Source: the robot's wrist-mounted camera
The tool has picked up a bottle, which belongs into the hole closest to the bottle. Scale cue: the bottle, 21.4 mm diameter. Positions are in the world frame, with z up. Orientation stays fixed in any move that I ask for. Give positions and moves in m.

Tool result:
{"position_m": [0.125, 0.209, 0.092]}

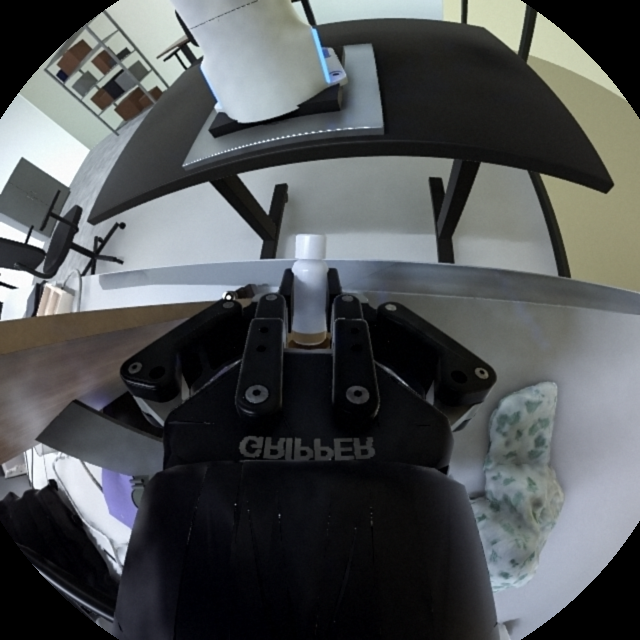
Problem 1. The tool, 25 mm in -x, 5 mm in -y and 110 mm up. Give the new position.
[0.100, 0.204, 0.202]
